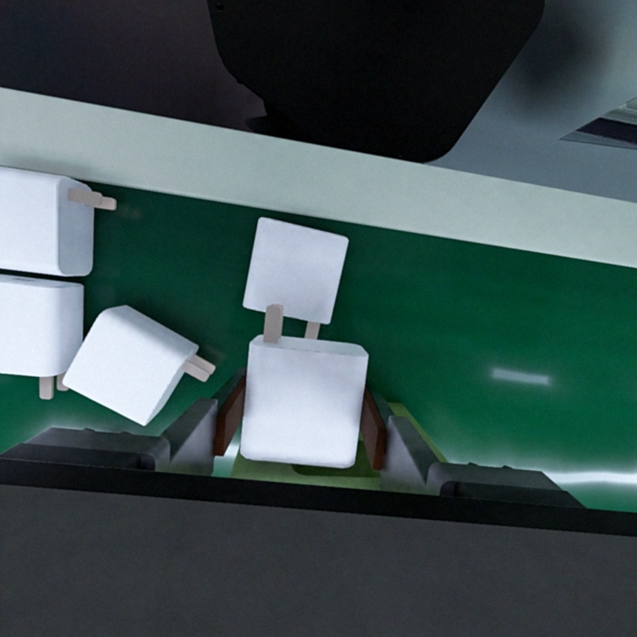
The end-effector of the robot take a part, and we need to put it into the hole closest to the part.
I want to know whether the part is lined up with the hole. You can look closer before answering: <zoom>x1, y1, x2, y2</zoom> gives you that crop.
<zoom>120, 200, 460, 540</zoom>
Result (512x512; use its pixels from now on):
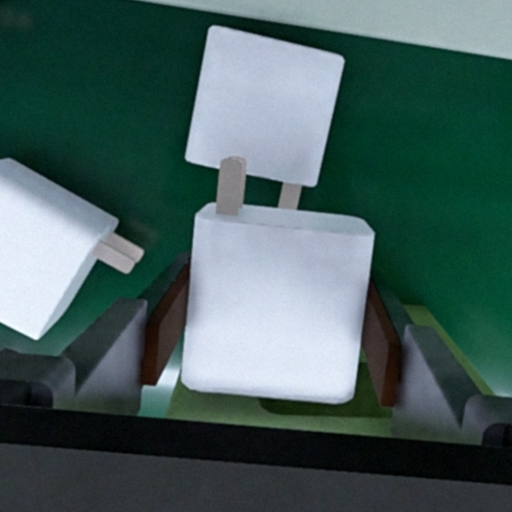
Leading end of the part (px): (269, 373)
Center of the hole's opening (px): (341, 386)
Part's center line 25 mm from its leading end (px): (277, 295)
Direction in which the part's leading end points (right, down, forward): [-0.11, 0.99, 0.09]
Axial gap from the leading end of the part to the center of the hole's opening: 3.0 mm
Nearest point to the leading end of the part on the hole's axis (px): (342, 377)
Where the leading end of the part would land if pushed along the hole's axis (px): (268, 382)
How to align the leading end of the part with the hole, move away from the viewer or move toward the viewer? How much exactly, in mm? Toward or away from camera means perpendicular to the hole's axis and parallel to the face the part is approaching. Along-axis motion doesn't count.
2.3 mm away
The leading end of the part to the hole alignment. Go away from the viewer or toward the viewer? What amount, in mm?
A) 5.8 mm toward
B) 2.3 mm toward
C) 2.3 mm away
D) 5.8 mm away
C
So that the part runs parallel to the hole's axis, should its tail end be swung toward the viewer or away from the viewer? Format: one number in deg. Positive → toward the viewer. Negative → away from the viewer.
+3
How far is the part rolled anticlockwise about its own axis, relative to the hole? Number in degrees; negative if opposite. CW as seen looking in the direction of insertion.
-3
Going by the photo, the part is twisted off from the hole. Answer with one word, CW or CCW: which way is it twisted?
CW
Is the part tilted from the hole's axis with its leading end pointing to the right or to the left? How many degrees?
1 degree left
